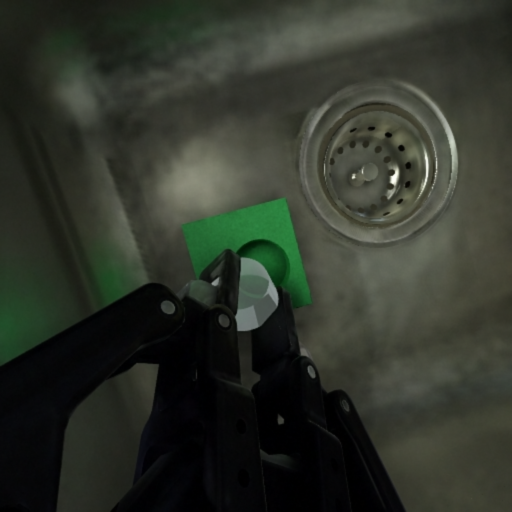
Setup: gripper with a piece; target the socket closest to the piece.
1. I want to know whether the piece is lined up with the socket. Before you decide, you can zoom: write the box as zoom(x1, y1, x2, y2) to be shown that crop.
zoom(160, 220, 330, 390)
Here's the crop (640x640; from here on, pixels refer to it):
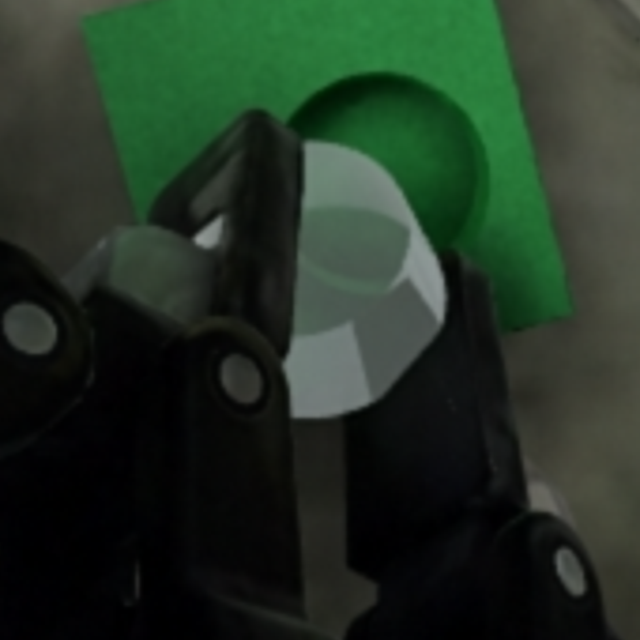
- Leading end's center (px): [301, 243]
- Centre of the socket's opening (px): [379, 184]
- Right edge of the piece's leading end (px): [410, 234]
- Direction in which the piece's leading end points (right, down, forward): [-0.21, -0.41, 0.89]
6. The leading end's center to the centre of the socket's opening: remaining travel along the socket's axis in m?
Unclear from nearly end-on: about 0.0050 to 0.0220 m. A look from the side would settle it.
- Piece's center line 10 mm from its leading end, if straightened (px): [303, 257]
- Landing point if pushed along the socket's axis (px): [298, 222]
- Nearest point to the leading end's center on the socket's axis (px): [393, 200]
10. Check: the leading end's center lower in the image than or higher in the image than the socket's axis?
Lower
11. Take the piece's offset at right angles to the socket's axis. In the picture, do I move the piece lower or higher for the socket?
Move it higher in the picture.
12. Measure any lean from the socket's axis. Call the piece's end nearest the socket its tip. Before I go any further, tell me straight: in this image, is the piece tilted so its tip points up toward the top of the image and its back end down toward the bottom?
Yes
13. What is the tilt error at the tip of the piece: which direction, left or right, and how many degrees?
Left, 8°
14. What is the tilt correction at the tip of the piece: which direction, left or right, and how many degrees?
Right, 8°
